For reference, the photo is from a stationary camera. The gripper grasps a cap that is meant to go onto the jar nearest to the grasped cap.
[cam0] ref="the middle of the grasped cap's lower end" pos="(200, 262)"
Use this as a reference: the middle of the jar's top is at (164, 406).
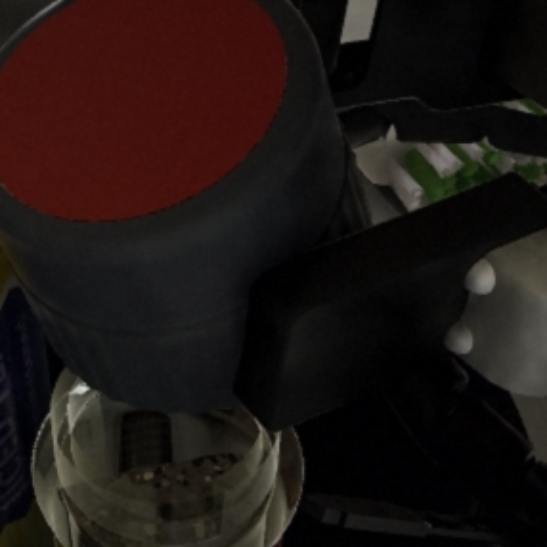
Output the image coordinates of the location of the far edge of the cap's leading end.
(192, 132)
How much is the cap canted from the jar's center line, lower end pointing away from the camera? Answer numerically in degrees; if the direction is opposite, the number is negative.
10
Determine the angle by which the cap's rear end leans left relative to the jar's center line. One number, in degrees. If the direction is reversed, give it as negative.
14
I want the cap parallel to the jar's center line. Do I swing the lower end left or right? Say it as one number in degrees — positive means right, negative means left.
-14
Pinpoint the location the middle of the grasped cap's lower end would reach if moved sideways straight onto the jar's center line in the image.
(162, 280)
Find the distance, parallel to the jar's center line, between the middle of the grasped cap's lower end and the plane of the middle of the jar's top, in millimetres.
26.4 mm
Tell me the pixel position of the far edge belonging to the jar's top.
(165, 319)
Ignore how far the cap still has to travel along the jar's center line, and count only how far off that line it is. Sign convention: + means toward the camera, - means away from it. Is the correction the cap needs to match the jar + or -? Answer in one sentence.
The correction is +.
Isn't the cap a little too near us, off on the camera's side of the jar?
No
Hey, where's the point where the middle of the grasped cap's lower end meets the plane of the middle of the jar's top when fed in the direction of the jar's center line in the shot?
(198, 388)
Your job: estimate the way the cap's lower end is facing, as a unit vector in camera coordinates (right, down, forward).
[0.35, 0.52, 0.78]
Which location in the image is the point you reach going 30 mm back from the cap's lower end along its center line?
(137, 115)
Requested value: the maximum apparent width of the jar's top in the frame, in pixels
232 px
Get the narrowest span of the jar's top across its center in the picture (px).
183 px
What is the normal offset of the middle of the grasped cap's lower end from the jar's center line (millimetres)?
5.8 mm
